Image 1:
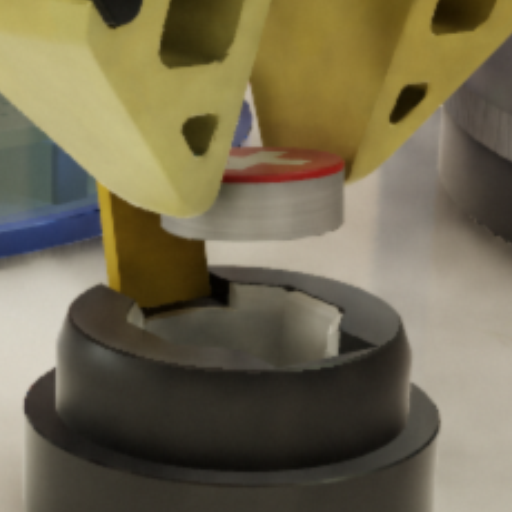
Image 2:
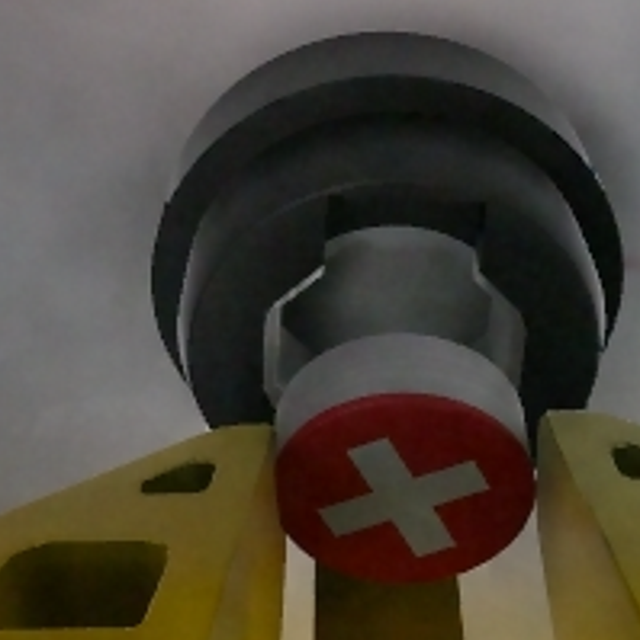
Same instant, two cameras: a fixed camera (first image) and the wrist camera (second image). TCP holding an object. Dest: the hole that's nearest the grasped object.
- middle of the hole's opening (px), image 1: (244,318)
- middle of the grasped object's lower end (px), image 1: (252,225)
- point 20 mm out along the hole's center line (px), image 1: (251,159)
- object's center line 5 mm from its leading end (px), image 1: (252,184)
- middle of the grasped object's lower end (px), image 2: (398,424)
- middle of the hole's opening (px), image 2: (394,345)
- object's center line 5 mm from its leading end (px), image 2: (401,469)
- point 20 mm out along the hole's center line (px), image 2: (408,497)
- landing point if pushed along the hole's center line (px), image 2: (391,341)
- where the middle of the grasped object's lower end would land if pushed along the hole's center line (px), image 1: (248,318)
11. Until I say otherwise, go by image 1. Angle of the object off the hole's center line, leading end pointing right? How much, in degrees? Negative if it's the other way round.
3
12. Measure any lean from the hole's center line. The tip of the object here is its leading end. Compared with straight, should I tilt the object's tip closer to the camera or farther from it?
Farther from the camera.
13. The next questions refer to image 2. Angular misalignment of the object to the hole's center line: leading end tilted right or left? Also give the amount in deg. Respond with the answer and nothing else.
right, 2°
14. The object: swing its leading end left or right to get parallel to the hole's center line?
left
